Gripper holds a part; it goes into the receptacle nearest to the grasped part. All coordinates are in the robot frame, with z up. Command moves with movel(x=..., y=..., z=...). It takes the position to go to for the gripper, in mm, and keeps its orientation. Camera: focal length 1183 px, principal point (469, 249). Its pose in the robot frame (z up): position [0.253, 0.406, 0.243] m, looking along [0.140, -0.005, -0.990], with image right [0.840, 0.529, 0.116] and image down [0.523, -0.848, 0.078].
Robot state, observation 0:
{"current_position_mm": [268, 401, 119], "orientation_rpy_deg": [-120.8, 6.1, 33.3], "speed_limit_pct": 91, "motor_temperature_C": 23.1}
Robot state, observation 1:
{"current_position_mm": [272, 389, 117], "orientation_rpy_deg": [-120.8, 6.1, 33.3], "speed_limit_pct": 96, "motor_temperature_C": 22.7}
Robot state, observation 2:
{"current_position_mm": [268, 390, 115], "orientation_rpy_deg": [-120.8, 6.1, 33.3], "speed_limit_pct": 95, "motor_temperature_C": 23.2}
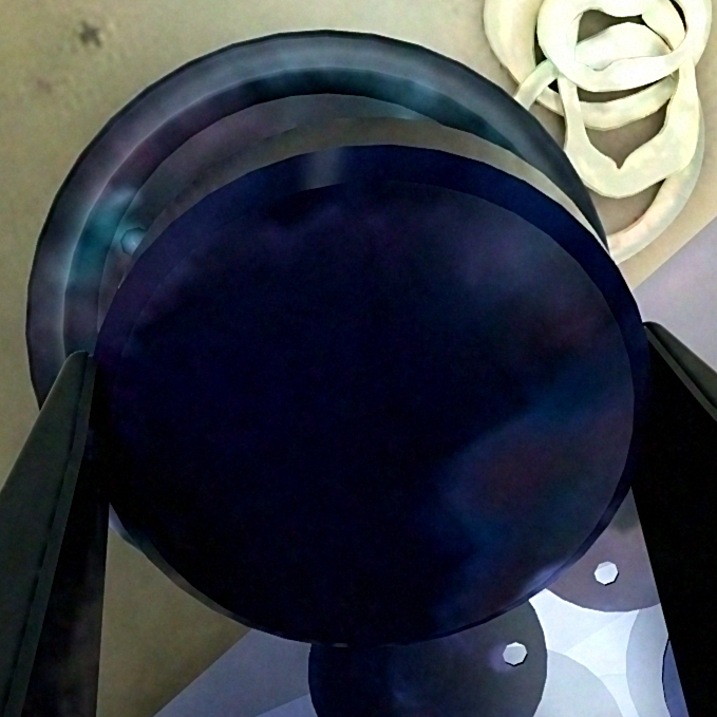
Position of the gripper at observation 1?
[272, 389, 117]

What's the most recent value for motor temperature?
23.2 C

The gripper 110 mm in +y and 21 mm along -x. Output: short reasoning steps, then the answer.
Now at [268, 390, 115]
Move by [-21, 110, 0]
x: 268 - 21 = 247
y: 390 + 110 = 500
z: 115 + 0 = 115
Final answer: movel(x=247, y=500, z=115)
